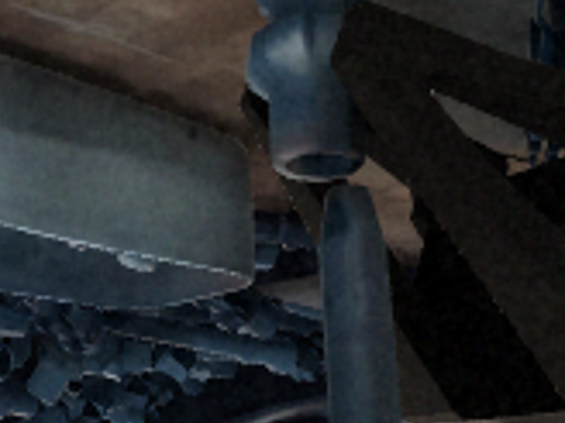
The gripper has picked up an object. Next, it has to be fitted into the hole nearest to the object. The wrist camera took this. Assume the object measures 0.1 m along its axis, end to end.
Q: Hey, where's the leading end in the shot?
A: (347, 191)
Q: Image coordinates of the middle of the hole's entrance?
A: (318, 165)
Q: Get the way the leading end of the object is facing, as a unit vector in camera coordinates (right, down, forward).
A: [-0.07, -0.97, 0.25]
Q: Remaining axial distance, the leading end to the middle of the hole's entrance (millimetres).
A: 5 mm
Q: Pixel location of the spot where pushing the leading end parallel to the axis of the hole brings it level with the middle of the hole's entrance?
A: (345, 161)
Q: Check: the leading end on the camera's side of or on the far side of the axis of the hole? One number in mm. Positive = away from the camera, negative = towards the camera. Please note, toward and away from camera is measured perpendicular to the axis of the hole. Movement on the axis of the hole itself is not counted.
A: -1
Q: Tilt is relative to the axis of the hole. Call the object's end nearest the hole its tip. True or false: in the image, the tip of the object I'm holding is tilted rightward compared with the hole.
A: False
